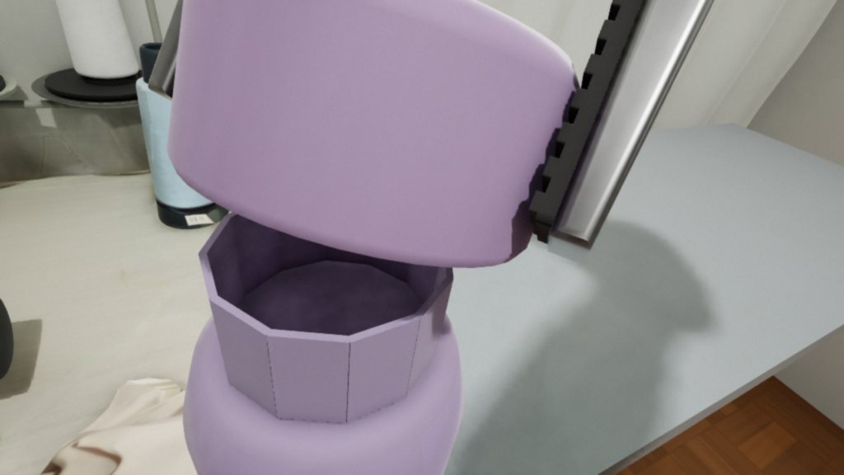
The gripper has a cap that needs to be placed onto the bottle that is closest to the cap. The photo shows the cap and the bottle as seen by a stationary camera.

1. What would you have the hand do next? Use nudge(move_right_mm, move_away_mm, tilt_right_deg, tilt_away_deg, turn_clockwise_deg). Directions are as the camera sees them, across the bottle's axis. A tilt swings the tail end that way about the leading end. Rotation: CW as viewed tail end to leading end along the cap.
nudge(-4.6, 7.9, -12, -17, 0)
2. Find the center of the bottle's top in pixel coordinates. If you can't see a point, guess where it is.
[334, 246]
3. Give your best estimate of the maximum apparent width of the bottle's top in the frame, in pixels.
256
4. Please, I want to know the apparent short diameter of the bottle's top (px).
156
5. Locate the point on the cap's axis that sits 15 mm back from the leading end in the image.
[385, 104]
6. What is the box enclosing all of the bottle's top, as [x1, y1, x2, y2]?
[198, 185, 454, 341]
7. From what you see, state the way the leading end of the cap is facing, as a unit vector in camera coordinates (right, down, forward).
[-0.28, 0.92, 0.28]
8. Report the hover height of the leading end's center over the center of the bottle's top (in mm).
17.0
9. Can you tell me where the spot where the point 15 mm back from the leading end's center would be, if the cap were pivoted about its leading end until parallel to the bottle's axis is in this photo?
[367, 105]
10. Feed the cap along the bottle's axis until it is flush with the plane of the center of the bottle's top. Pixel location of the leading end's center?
[358, 271]
